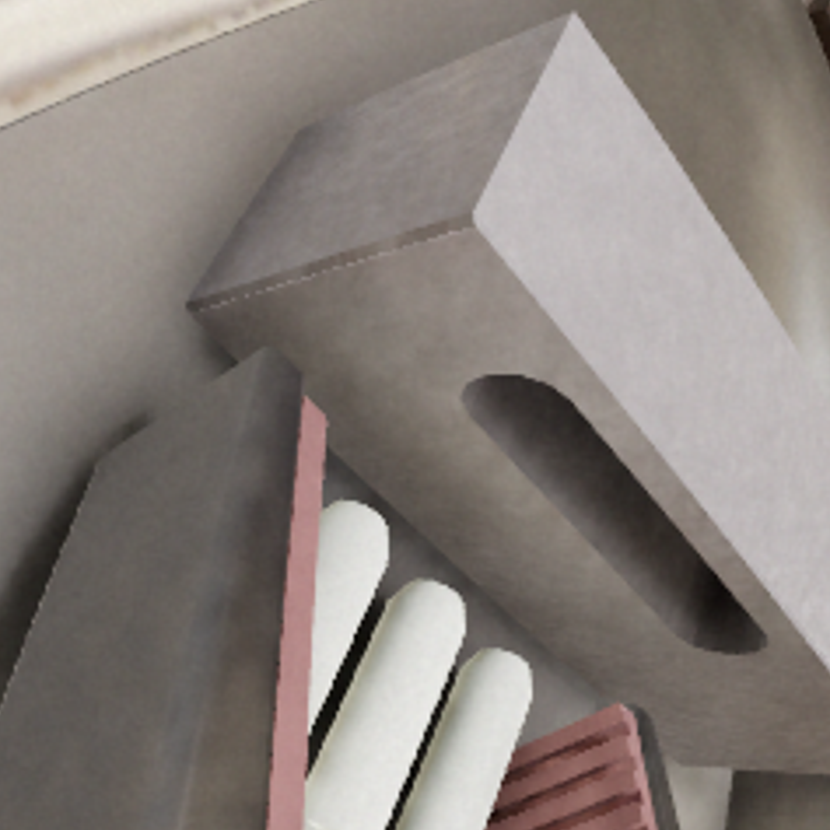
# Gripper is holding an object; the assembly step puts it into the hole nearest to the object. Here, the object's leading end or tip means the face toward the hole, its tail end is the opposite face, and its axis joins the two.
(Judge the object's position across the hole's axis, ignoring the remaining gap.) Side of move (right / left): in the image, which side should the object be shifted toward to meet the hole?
Right
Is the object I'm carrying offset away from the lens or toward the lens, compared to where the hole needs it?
It's offset away from the lens.
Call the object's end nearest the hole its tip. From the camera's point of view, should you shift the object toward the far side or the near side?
The near side
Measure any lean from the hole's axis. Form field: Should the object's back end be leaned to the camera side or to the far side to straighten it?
The back end should be leaned 6° to the far side.
